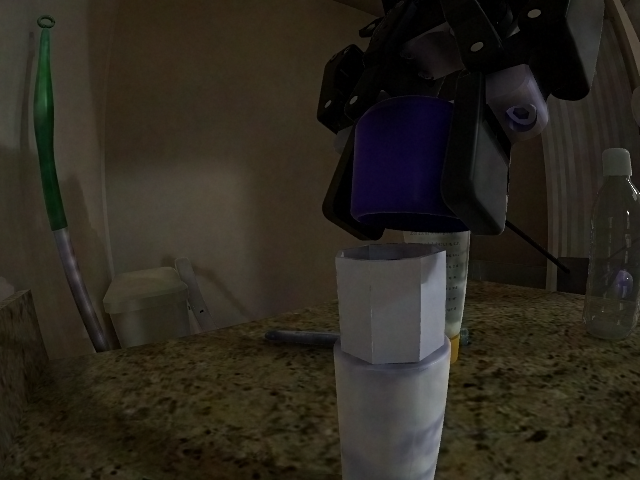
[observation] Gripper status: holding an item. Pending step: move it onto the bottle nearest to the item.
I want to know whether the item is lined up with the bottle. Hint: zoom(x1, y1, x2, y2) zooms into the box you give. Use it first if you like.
zoom(310, 30, 560, 280)
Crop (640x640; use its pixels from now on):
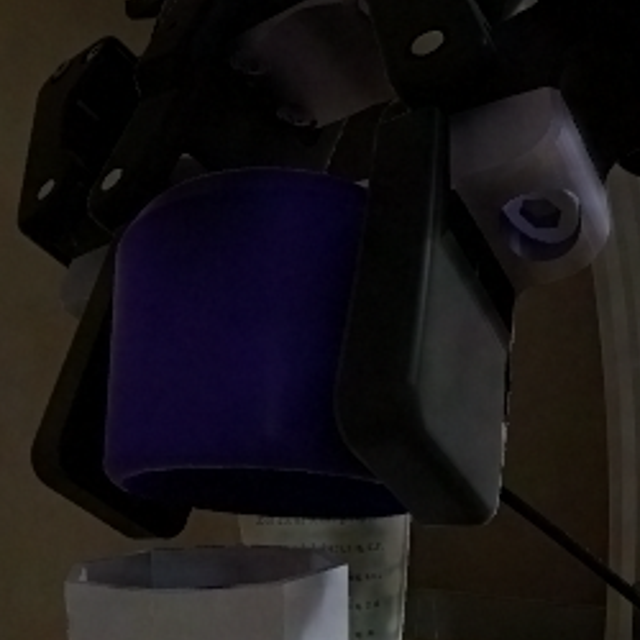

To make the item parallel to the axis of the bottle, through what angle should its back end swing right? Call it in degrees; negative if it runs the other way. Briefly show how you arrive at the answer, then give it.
Leading end at (272, 499)
30 mm back along its center line: (278, 239)
If it were straight, that would be at (248, 220)
The difference has a component of 31.5 px right
At about 8.91 px/mm, that's 31.5 / 8.91 = 3.5 mm
Its back end leans asin(3.5 / 30) = 7° that way, so its leading end points left
Answer: -7

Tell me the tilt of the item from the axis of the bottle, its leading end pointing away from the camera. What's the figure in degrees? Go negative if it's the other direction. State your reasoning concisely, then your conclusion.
If it were straight, the item would be seen about 85° from end-on
It's seen about 98° from end-on
Its back end leans 98 - 85 = 13° away from the camera, so its leading end points toward the camera
Answer: -13

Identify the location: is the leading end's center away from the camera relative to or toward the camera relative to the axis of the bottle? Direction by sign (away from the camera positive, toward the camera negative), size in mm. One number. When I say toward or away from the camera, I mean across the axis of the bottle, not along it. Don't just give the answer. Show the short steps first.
Leading end at (272, 499), bottle at (202, 564)
Gap along the axis ≈ 6.7 mm
Pushed straight on, it lands at (275, 562)
Its miss has a component of 1.0 px toward the camera
Scale that way ≈ 1.46 px/mm
Offset = 1.0 / 1.46 = 0.7 mm
Answer: -0.7
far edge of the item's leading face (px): (263, 518)
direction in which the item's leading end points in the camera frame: [-0.09, 0.99, -0.07]
